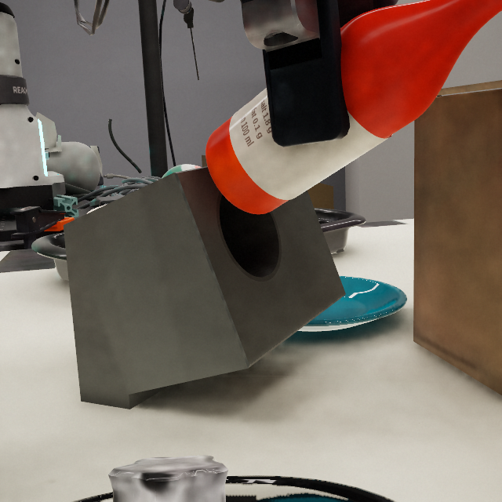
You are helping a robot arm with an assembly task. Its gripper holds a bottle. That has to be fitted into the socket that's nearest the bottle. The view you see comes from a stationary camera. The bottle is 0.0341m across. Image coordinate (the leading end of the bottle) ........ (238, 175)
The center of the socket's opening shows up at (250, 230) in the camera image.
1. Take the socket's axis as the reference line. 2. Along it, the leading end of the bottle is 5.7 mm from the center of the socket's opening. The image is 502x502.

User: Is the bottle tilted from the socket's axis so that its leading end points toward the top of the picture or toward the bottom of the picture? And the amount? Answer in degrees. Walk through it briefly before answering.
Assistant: Leading end at (238, 175)
50 mm back along its center line: (351, 93)
If it were straight, that would be at (367, 118)
The difference has a component of 28.9 px toward the top of the picture
At about 3.37 px/mm, that's 28.9 / 3.37 = 8.6 mm
Its rear end leans asin(8.6 / 50) = 10° that way, so its leading end points toward the bottom of the picture
Final answer: Down, 10°
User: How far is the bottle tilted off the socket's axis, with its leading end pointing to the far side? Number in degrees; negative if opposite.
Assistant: 4
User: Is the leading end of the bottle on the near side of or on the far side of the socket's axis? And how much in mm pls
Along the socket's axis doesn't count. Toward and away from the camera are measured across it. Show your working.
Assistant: Leading end at (238, 175), socket at (250, 230)
Gap along the axis ≈ 5.7 mm
Pushed straight in, it lands at (225, 180)
Its miss has a component of 5.1 px to the near side
Scale that way ≈ 1.52 px/mm
Offset = 5.1 / 1.52 = 3.4 mm
Final answer: Near side, 3.4 mm
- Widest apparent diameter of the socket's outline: 98 px
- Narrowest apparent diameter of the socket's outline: 52 px
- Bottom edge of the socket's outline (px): (269, 275)
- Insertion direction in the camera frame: [-0.79, 0.28, 0.54]
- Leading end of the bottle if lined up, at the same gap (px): (263, 225)
